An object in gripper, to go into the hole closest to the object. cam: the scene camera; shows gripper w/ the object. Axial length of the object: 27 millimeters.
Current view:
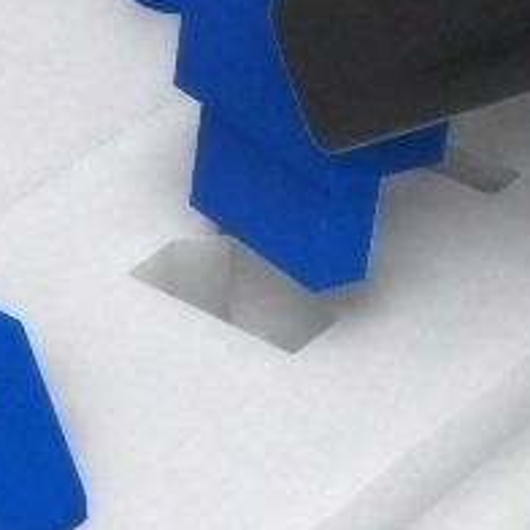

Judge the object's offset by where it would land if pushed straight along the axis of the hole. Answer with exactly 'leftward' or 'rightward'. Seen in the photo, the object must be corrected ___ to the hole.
leftward

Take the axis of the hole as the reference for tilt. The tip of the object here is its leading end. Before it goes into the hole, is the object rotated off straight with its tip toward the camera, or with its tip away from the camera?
It's rotated with its tip toward the camera.

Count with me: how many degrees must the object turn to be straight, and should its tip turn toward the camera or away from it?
7.5 degrees, away from the camera.

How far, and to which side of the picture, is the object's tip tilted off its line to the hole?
6.9° to the left

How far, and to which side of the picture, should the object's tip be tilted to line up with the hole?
6.9° to the right

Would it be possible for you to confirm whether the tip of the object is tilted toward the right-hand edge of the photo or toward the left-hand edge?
It is tilted toward the left-hand edge.

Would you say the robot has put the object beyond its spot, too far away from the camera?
No
